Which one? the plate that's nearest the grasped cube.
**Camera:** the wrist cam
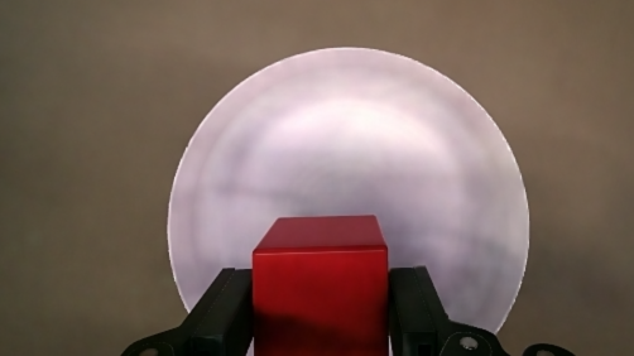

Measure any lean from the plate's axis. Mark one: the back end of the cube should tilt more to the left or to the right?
left
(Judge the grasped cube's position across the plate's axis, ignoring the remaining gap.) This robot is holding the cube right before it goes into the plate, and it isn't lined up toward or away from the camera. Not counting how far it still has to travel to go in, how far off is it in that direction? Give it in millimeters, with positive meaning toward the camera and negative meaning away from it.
-19.1 mm
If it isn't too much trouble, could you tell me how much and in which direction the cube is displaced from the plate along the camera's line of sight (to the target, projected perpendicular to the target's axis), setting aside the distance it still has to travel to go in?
19.1 mm away from the camera
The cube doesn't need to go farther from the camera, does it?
No, it doesn't.
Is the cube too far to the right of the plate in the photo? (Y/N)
N
